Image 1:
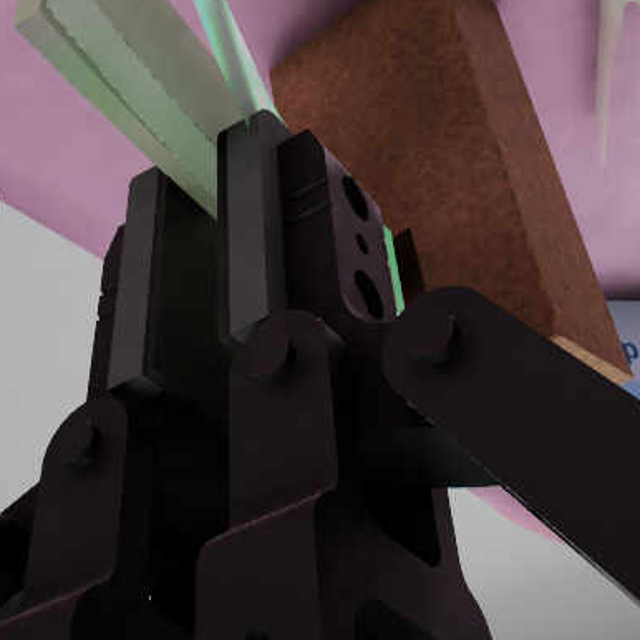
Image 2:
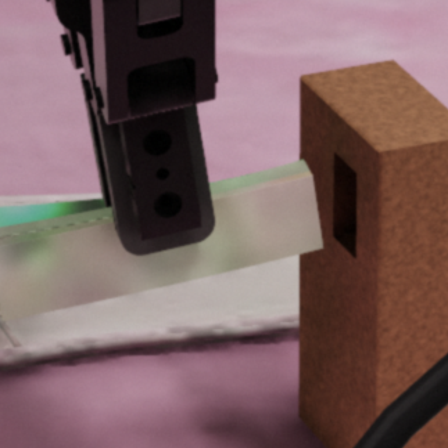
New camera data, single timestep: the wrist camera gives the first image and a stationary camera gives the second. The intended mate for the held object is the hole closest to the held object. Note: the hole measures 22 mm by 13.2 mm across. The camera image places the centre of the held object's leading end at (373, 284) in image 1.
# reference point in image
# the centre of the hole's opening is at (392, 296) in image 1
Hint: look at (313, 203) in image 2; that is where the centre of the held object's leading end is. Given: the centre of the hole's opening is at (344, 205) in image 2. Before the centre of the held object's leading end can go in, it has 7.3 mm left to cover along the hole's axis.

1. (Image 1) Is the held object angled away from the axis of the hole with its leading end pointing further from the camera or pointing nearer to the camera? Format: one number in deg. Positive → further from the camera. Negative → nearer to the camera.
1

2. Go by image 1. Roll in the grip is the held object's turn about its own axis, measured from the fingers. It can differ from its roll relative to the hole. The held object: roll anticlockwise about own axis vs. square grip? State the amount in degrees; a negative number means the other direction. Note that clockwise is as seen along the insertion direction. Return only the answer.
1

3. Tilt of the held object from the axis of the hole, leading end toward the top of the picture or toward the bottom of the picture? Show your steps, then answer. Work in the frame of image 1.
Leading end at (373, 284)
50 mm back along its center line: (191, 94)
If it were straight, that would be at (140, 163)
The difference has a component of 85.0 px toward the top of the picture
At about 7.43 px/mm, that's 85.0 / 7.43 = 11.4 mm
Its tail end leans asin(11.4 / 50) = 13° that way, so its leading end points toward the bottom of the picture
Answer: down

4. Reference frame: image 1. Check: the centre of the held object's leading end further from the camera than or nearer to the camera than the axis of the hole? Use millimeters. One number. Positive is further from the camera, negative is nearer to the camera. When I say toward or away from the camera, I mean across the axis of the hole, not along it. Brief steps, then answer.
Image 1: leading end at (373, 284), hole at (392, 296)
Image 2: leading end at (313, 203), hole at (344, 205)
Let g be the gap along the axis, d the offset away from image 1's camera, and s the offset downward in image 1
s ≈ -0.3 mm
In image 1 it looks 3.7 mm out along the axis: 0.69 g + 0.72 d = 3.7
In image 2 it looks 7.0 mm out along the axis: 0.93 g - 0.08 d - 0.36 s = 7.0
Solving: g = 7.3 mm, d = -1.8 mm
Answer: -1.8

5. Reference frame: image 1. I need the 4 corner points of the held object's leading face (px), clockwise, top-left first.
(343, 254), (391, 231), (406, 318), (354, 342)

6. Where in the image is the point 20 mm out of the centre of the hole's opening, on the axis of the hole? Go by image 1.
(315, 256)

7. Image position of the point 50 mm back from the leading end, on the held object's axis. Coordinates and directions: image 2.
(102, 249)

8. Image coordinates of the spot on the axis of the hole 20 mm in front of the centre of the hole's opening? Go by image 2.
(265, 219)

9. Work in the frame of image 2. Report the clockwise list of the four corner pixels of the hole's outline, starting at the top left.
(333, 151), (356, 173), (356, 259), (333, 236)

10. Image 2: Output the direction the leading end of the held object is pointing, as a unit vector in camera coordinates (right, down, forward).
[0.97, -0.21, 0.11]

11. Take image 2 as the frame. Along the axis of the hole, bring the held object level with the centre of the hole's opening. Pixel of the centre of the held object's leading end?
(342, 198)

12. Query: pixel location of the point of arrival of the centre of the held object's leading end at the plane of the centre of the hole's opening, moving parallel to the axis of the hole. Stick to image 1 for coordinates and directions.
(400, 298)
